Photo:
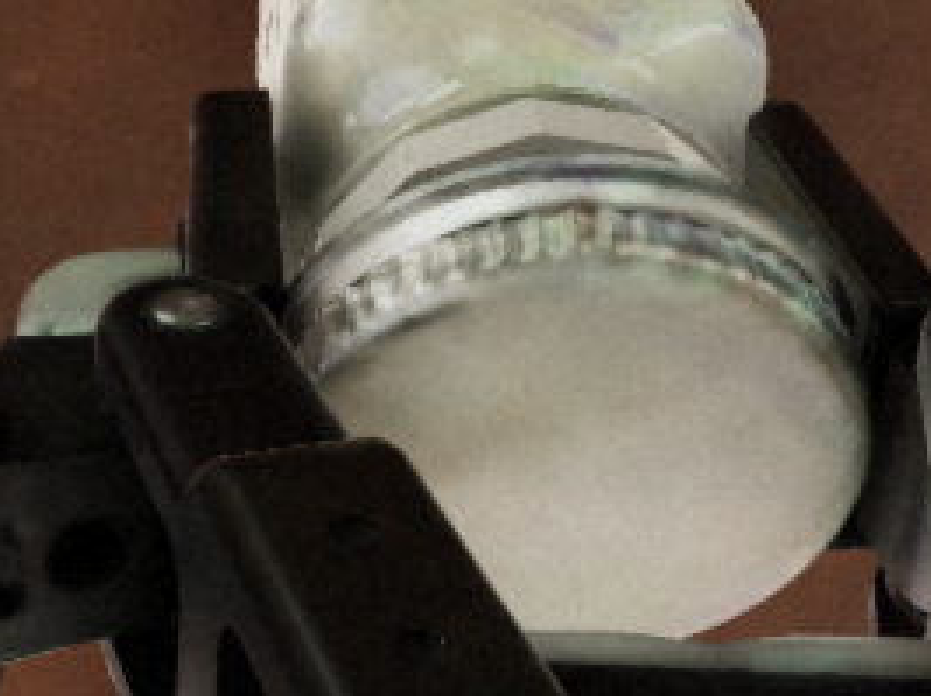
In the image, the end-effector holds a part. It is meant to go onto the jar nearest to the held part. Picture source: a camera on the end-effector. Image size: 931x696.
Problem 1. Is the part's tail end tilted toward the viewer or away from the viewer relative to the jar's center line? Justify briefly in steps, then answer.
If it were straight, the part would be seen about 34° from end-on
It's seen about 46° from end-on
Its tail end leans 46 - 34 = 12° away from the viewer, so its leading end points toward the viewer
So: Away

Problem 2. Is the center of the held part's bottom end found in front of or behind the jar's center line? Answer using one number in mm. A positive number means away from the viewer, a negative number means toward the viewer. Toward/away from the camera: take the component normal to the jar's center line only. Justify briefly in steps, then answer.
Leading end at x=550, y=378, jar at x=546, y=356
Gap along the axis ≈ 5.7 mm
Pushed straight on, it lands at x=539, y=338
Its miss has a component of 20.0 px toward the viewer
Scale that way ≈ 11.0 px/mm
Offset = 20.0 / 11.0 = 1.8 mm
So: -1.8

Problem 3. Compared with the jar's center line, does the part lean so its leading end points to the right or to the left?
Right

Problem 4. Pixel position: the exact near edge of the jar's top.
x=486, y=145

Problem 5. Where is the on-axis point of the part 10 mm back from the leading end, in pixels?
x=569, y=479

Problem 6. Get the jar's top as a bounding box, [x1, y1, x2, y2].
[303, 137, 791, 557]

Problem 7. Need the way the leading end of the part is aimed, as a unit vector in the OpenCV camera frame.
[0.02, -0.57, 0.82]

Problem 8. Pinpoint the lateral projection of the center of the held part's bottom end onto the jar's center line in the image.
x=558, y=397

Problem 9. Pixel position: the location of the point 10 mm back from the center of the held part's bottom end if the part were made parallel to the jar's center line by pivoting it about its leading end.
x=572, y=455
